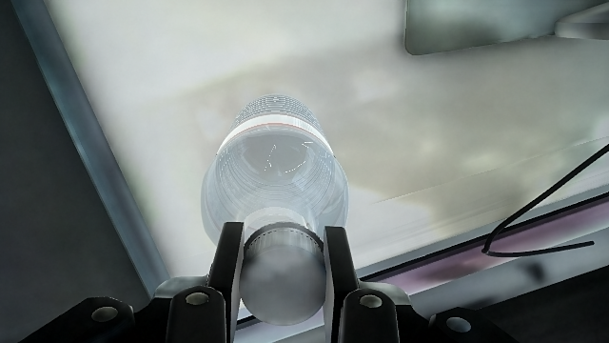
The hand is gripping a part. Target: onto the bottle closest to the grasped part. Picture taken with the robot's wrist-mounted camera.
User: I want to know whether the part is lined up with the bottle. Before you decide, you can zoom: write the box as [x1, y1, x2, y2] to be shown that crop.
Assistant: [190, 163, 370, 343]
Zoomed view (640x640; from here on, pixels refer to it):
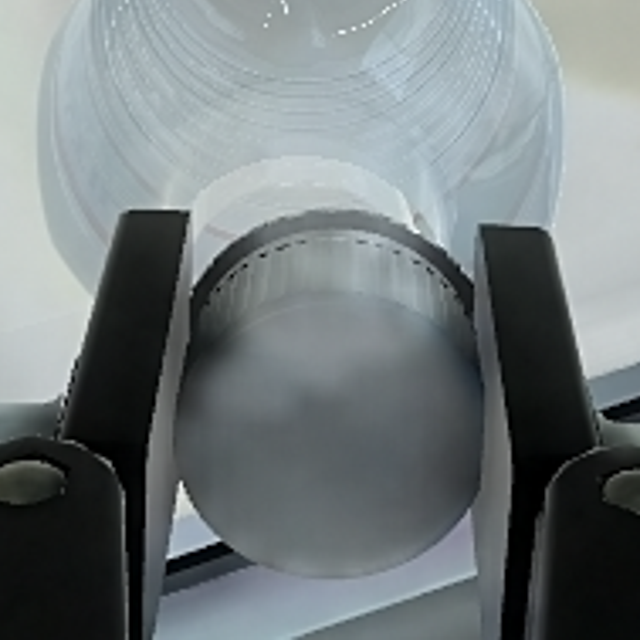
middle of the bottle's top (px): (300,298)
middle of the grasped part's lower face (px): (334,353)
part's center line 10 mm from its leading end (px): (333,406)
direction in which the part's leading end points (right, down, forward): [-0.03, -0.27, 0.96]
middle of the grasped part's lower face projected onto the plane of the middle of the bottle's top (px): (333,322)
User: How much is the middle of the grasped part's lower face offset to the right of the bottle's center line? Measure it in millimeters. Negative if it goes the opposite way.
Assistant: 3.0
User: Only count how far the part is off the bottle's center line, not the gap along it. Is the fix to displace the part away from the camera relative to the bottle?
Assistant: No
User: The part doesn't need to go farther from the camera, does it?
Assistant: No, it doesn't.
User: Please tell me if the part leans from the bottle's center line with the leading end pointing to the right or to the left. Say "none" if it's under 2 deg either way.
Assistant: none
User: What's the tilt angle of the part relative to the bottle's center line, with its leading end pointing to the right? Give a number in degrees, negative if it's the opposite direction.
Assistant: 1
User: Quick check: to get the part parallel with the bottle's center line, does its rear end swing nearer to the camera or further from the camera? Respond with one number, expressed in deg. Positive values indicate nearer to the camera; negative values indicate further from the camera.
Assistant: 1
